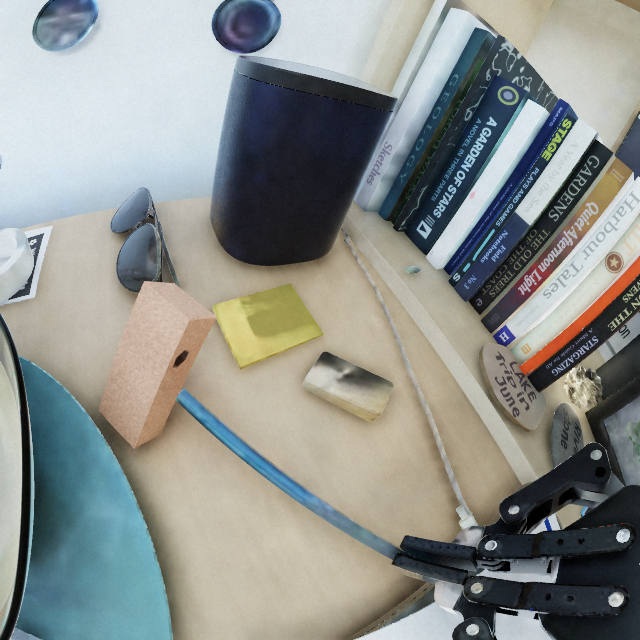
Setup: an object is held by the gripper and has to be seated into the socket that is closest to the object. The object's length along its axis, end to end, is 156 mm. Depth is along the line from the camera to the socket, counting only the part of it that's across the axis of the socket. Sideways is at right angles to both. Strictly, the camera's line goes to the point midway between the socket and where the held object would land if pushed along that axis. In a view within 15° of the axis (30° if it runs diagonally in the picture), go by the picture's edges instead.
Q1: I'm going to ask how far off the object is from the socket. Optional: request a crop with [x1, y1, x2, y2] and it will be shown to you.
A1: [130, 320, 250, 440]
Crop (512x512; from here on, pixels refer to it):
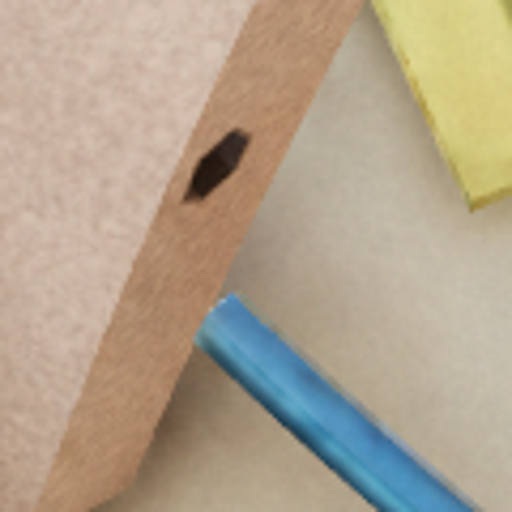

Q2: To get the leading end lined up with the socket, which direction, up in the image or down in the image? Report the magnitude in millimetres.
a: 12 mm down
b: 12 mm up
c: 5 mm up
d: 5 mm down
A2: b

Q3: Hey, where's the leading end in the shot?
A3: (216, 313)

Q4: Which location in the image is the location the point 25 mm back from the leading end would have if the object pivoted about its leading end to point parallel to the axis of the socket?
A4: (395, 462)

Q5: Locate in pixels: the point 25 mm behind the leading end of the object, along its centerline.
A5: (390, 473)

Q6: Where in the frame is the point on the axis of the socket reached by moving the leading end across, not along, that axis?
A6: (278, 216)

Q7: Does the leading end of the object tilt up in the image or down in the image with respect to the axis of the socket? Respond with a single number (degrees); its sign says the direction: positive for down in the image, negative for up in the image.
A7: -3

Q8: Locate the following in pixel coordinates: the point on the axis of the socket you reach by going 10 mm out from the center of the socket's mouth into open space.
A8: (284, 222)

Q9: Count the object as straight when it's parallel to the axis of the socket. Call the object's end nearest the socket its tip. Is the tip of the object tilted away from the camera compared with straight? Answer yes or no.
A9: no

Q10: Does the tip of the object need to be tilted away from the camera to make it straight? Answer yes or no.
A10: yes

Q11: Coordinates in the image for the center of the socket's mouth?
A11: (217, 165)

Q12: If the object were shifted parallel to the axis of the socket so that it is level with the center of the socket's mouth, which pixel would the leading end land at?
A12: (157, 260)

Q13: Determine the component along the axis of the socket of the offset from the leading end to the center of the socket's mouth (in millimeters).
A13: 9 mm
